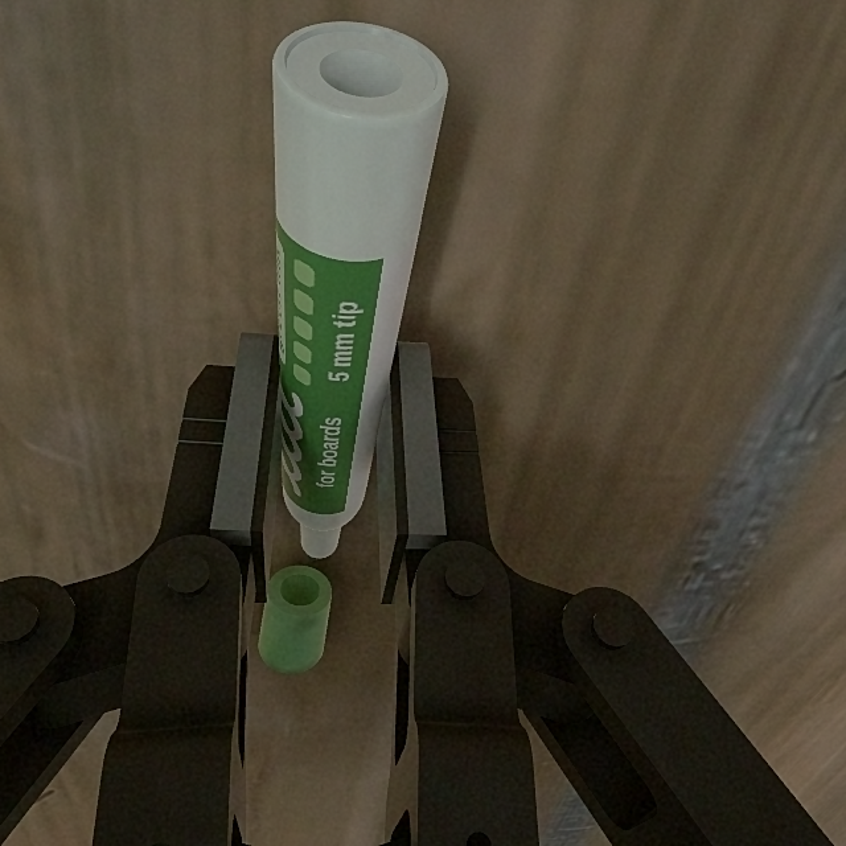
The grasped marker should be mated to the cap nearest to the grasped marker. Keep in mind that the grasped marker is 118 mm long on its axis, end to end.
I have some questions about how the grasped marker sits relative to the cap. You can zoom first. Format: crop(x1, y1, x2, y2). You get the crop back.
crop(180, 380, 480, 680)
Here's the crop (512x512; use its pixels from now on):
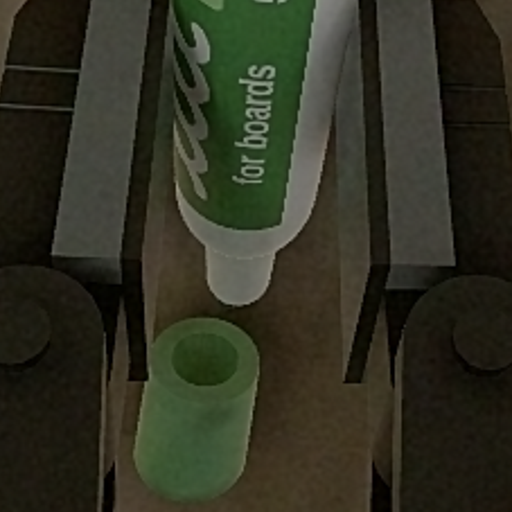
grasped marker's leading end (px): (230, 303)
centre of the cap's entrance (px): (205, 359)
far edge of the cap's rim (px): (209, 332)
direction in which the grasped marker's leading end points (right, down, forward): [-0.15, 0.57, 0.81]
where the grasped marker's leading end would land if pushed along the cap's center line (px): (217, 378)
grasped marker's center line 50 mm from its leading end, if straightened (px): (280, 2)

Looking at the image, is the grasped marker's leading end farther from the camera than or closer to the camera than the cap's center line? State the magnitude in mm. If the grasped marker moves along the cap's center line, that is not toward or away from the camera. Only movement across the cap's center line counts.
closer, 3.2 mm

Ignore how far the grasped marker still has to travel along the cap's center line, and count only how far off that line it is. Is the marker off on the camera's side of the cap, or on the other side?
the camera's side

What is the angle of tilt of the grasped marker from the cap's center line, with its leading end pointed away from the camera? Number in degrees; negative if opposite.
+16

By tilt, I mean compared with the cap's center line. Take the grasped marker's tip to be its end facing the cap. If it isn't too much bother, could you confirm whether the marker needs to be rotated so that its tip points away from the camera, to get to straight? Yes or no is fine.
No

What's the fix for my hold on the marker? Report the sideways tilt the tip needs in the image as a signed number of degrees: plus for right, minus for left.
-2°

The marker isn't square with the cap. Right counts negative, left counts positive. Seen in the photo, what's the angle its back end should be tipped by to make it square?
-2°
